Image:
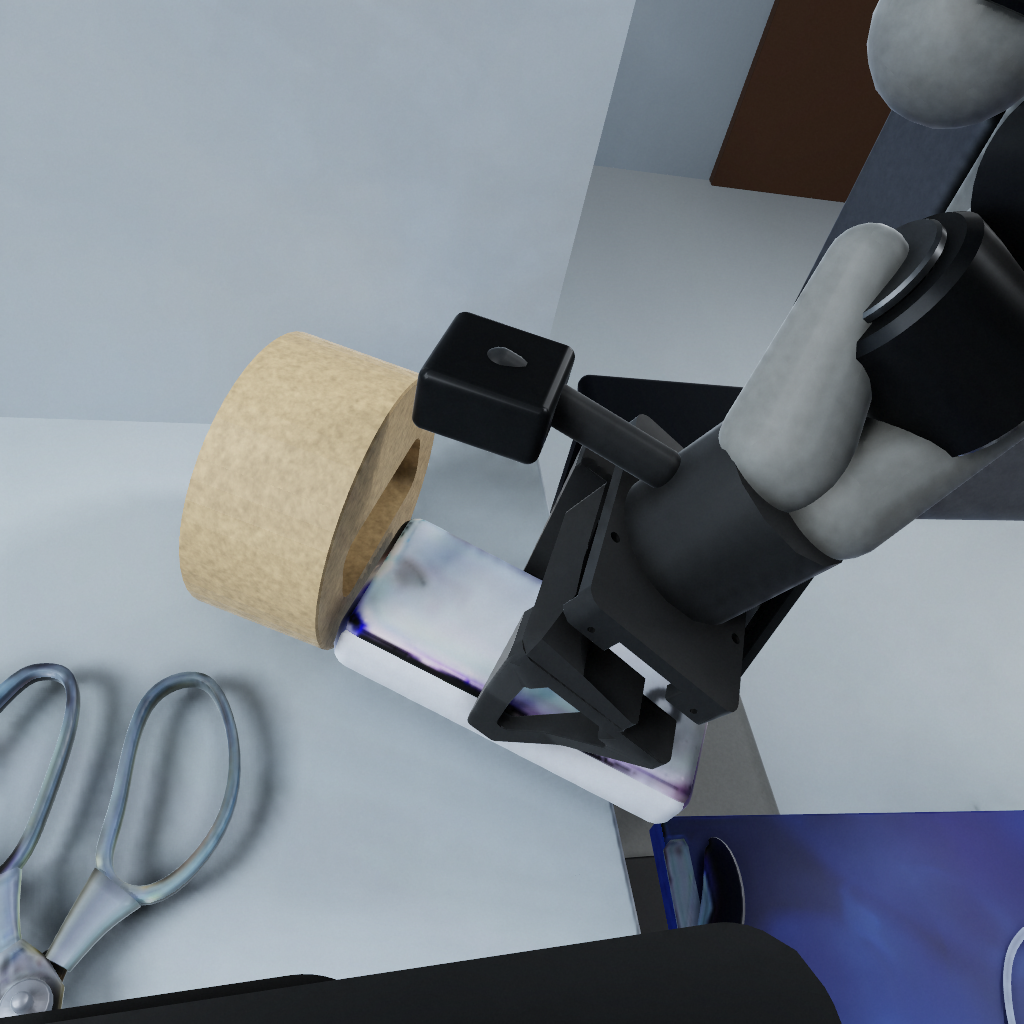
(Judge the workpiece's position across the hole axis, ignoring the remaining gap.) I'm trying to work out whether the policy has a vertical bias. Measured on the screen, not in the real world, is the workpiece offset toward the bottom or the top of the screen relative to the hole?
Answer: Bottom
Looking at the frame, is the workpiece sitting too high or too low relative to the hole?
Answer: Too low
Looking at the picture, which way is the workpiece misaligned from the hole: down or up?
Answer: Down
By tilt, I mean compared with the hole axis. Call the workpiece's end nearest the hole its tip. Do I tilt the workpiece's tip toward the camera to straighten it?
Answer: No.
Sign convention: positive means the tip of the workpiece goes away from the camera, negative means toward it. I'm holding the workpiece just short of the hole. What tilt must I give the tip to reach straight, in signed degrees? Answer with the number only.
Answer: 6
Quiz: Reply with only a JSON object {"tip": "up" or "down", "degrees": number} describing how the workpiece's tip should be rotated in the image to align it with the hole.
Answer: {"tip": "down", "degrees": 6}
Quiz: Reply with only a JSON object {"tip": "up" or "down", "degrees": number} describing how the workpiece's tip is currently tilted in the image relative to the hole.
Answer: {"tip": "up", "degrees": 6}
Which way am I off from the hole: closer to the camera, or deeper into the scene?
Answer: Deeper into the scene.
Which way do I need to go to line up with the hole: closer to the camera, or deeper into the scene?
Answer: Closer to the camera.
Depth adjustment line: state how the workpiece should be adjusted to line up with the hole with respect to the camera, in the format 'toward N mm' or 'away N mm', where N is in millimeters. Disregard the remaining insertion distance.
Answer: toward 10 mm
